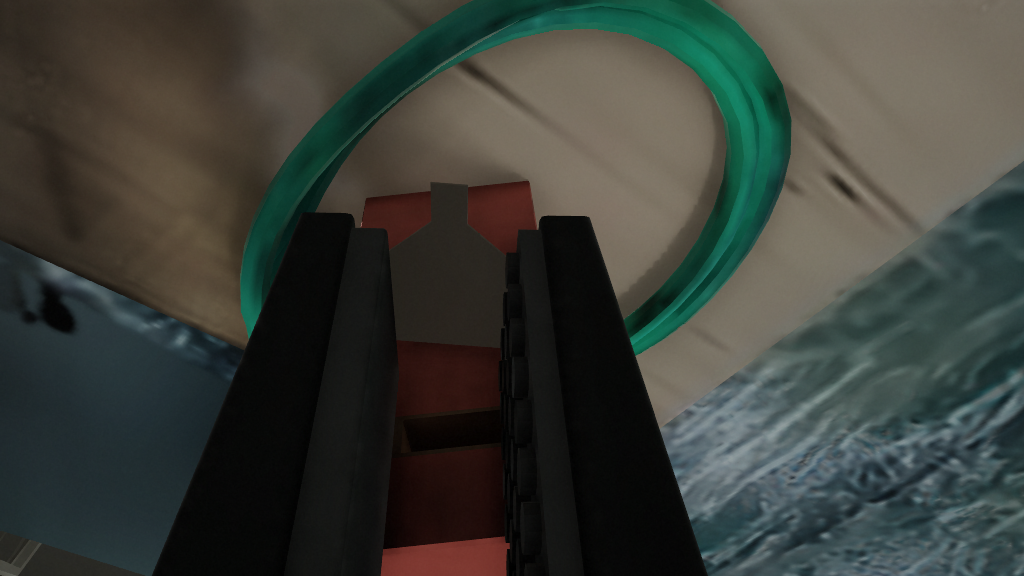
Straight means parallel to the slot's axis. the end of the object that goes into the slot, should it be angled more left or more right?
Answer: right
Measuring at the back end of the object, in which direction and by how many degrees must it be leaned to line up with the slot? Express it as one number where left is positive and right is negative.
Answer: +8°
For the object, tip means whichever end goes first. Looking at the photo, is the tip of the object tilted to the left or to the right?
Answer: To the left.
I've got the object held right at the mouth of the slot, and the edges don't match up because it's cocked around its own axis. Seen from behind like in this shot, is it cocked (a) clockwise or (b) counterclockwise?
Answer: a
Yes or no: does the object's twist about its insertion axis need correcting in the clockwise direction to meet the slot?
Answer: No
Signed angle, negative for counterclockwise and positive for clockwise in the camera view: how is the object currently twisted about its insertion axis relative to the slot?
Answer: 7°
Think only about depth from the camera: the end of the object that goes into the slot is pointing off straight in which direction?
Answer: Away from the camera
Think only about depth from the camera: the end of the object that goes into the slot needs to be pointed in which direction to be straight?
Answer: Toward the camera
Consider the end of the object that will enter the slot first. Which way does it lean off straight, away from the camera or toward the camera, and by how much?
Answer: Away from the camera, 2°
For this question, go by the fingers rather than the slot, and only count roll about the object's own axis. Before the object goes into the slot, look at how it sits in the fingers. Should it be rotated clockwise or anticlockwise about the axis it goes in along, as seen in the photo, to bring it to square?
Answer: It should be rotated anticlockwise.
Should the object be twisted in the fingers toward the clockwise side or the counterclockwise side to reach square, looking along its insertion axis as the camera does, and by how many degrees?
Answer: the counterclockwise side, 6 degrees
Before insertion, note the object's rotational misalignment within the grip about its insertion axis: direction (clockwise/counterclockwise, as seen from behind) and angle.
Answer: Clockwise, 6°
